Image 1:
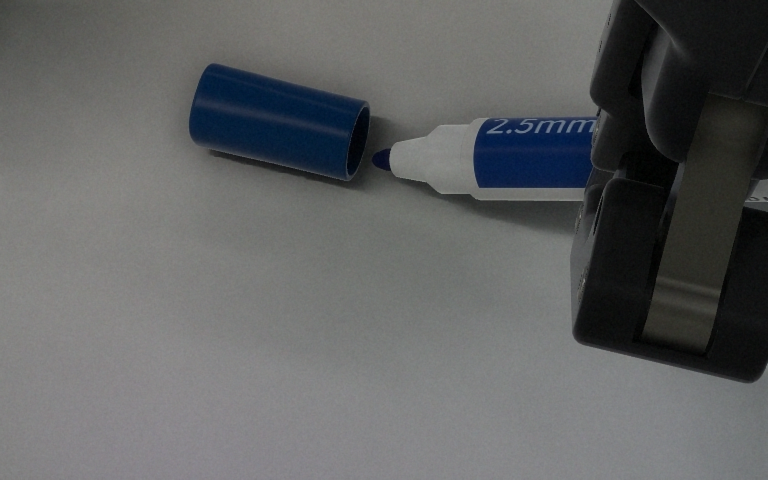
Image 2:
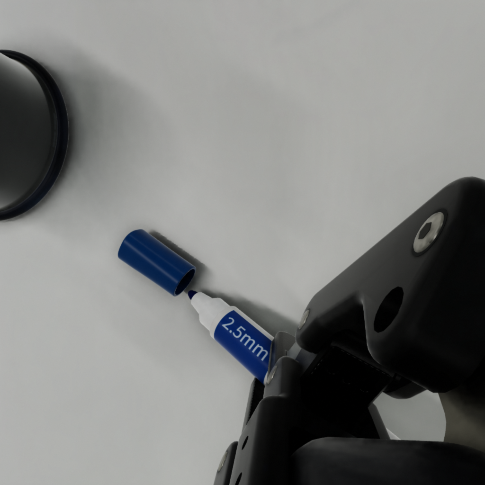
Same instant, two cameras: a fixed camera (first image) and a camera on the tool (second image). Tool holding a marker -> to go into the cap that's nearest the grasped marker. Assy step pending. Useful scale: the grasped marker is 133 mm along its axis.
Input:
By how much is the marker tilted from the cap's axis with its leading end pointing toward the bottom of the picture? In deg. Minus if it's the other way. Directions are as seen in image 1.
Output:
+12
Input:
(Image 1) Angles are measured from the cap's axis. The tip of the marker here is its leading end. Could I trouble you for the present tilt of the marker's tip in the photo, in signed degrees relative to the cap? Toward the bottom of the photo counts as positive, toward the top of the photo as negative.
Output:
+12°
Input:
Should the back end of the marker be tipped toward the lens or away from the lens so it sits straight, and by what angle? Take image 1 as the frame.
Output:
Away from the lens, 21°
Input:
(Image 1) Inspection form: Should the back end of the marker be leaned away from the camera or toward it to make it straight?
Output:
The back end should be leaned 21° away from the camera.
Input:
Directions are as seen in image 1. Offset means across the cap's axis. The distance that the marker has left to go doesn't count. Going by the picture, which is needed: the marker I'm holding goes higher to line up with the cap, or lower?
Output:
higher
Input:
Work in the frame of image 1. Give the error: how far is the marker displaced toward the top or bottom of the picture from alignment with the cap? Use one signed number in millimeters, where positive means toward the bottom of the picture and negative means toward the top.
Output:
+3 mm
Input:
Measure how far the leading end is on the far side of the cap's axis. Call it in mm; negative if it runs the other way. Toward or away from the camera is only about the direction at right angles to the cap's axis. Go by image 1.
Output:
-1
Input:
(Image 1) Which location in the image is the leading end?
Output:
(372, 159)
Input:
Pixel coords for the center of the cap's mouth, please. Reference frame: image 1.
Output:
(358, 141)
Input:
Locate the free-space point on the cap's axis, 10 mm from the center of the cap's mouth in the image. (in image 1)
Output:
(407, 153)
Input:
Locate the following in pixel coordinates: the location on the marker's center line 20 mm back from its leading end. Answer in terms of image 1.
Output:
(461, 159)
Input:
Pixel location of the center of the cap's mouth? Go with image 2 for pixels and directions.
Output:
(185, 281)
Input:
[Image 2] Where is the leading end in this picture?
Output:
(188, 291)
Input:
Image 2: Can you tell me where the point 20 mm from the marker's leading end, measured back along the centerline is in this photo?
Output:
(217, 316)
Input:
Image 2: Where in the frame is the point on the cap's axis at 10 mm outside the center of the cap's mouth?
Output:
(202, 294)
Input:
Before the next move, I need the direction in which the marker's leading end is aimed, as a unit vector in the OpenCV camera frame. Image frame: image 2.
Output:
[-0.69, -0.44, 0.58]
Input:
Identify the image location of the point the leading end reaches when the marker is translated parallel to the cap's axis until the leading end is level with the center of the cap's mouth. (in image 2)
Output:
(182, 287)
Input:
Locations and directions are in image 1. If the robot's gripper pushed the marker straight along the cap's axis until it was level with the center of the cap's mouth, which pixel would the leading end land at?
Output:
(354, 155)
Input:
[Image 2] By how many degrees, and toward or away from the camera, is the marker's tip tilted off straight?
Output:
23 degrees, away from the camera.
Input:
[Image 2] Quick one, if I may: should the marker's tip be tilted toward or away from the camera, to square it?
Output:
Toward
